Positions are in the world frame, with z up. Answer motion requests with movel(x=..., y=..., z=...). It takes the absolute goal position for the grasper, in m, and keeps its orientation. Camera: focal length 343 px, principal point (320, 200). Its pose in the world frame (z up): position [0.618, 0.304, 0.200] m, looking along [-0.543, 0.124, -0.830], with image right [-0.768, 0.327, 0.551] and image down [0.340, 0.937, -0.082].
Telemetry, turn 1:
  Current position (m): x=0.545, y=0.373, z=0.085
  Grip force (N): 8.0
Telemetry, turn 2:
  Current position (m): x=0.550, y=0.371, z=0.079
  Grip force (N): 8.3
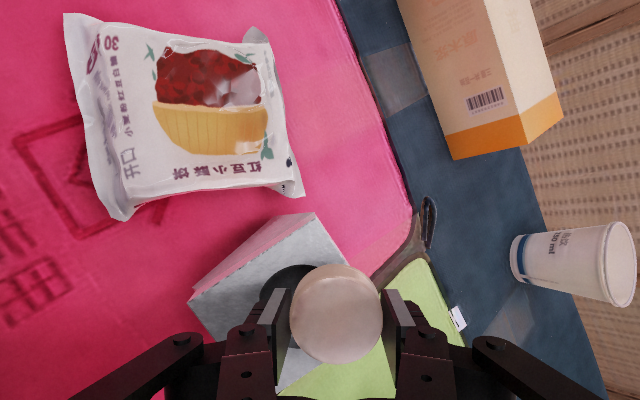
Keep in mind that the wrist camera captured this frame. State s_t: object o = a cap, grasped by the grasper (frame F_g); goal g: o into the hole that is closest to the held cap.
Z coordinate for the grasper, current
0.079
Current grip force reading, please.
8.3 N
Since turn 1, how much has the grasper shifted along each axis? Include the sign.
x=0.005, y=-0.002, z=-0.006
